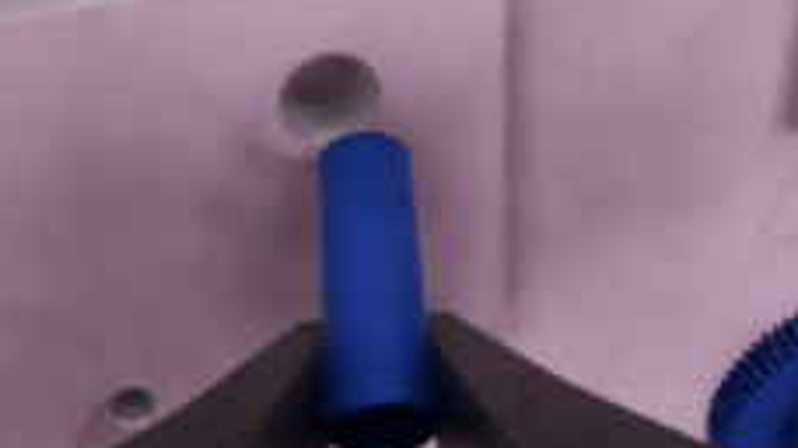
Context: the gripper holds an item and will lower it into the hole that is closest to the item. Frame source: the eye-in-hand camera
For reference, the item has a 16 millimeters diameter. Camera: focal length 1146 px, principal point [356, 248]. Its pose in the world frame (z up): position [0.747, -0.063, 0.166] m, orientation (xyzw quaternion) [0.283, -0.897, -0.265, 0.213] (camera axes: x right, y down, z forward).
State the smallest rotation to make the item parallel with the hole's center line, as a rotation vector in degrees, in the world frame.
[18, 1, 0]
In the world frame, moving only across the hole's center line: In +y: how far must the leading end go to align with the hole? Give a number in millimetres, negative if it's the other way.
-4
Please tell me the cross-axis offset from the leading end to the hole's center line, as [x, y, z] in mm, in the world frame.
[8.6, -3.8, 0.0]
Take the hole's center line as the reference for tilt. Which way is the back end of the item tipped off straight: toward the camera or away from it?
The back end is tipped away from the camera.
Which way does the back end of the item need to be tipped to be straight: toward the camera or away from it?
The back end needs to be tipped toward the camera.
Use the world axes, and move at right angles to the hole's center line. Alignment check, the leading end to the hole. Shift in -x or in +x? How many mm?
9 mm +x
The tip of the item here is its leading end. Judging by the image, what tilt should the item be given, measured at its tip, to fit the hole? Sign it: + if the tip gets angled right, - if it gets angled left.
-15.0°
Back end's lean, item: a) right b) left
b
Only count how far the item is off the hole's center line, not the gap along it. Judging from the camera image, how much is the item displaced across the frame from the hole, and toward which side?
1 mm toward the right
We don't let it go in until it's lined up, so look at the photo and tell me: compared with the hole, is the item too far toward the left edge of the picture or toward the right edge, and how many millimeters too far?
Toward the right edge, 1 mm
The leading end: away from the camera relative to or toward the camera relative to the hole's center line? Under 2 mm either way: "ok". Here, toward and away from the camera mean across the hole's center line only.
away
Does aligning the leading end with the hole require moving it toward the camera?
yes
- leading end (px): [364, 163]
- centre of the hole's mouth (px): [330, 100]
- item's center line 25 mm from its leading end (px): [372, 285]
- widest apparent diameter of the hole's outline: 104 px
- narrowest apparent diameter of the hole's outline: 88 px
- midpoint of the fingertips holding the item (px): [385, 335]
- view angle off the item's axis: 48.5°
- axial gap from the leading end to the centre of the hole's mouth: 7 mm
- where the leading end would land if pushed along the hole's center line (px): [354, 140]
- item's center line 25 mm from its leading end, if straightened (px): [404, 253]
